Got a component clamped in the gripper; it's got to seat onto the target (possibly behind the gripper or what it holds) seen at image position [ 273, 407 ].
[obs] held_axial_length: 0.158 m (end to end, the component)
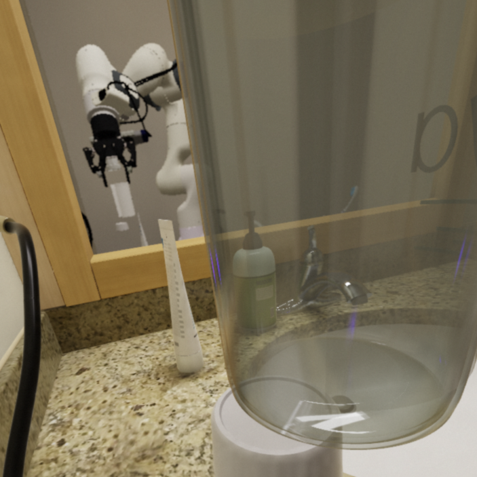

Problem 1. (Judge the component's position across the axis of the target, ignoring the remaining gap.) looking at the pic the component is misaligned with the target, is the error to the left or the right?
to the right
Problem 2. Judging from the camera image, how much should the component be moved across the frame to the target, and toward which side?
14.5 mm toward the left
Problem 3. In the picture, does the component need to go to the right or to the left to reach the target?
It needs to go to the left.
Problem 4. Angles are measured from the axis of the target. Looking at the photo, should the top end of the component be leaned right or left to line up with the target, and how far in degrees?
Right, 2°
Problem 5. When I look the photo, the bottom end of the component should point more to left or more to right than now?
left
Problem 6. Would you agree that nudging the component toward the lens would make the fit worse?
No
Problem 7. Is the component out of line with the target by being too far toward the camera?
No
